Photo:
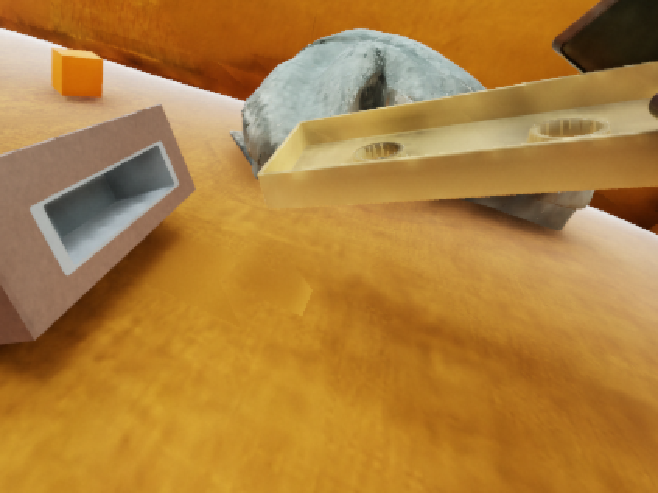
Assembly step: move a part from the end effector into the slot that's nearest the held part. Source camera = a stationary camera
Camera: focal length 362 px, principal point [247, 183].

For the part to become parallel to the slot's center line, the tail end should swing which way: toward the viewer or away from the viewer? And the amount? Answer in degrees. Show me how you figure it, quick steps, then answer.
If it were straight, the part would be seen about 76° from end-on
It's seen about 69° from end-on
Its tail end leans 76 - 69 = 7° toward the viewer, so its leading end points away from the viewer
So: Away, 7°
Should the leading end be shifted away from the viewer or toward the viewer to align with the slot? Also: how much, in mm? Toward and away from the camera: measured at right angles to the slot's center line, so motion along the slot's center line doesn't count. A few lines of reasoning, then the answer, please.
Leading end at [284, 159], slot at [124, 192]
Gap along the axis ≈ 32.6 mm
Pushed straight in, it lands at [186, 186]
Its miss has a component of 60.4 px away from the viewer
Scale that way ≈ 2.09 px/mm
Offset = 60.4 / 2.09 = 28.9 mm
So: Toward, 28.9 mm
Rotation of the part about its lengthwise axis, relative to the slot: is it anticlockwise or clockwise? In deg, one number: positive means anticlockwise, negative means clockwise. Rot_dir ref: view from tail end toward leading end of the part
5
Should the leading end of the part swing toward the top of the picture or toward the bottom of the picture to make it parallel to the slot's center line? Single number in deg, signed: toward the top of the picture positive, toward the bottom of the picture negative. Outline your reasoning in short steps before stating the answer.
Leading end at [284, 159]
50 mm back along its center line: [497, 133]
If it were straight, that would be at [486, 104]
The difference has a component of 29.1 px toward the bottom of the picture
At about 4.42 px/mm, that's 29.1 / 4.42 = 6.6 mm
Its tail end leans asin(6.6 / 50) = 8° that way, so its leading end points toward the top of the picture
So: -8
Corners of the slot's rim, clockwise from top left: [42, 205], [157, 144], [174, 185], [74, 265]
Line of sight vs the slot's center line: 51°
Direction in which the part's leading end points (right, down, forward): [-0.89, 0.09, 0.45]
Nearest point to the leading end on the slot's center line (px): [247, 157]
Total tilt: 10°
